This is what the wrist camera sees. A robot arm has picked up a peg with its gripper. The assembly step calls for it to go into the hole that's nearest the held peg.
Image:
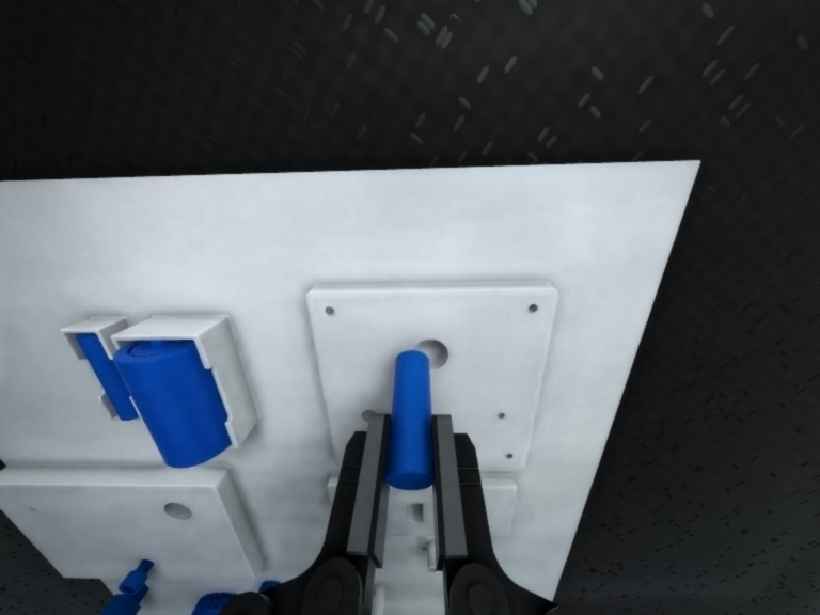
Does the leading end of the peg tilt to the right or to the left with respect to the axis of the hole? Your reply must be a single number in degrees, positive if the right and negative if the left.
0
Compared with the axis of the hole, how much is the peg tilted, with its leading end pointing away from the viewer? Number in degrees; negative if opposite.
-16
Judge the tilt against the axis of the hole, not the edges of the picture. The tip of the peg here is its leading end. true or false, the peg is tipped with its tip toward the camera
true
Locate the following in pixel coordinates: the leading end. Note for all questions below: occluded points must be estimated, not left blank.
(412, 361)
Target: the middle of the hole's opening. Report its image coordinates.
(430, 355)
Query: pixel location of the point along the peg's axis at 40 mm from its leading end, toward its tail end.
(410, 451)
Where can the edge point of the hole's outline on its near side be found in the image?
(429, 339)
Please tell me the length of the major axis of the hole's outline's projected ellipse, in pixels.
36 px
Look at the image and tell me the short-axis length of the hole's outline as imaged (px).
30 px
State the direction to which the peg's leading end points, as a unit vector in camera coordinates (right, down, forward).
[0.02, -0.62, 0.79]
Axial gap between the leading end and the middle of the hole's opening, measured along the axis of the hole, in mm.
6 mm
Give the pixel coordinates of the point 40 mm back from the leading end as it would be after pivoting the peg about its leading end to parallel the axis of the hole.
(410, 431)
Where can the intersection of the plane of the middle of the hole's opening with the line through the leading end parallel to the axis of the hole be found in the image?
(412, 354)
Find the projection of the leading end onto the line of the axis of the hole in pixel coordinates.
(430, 362)
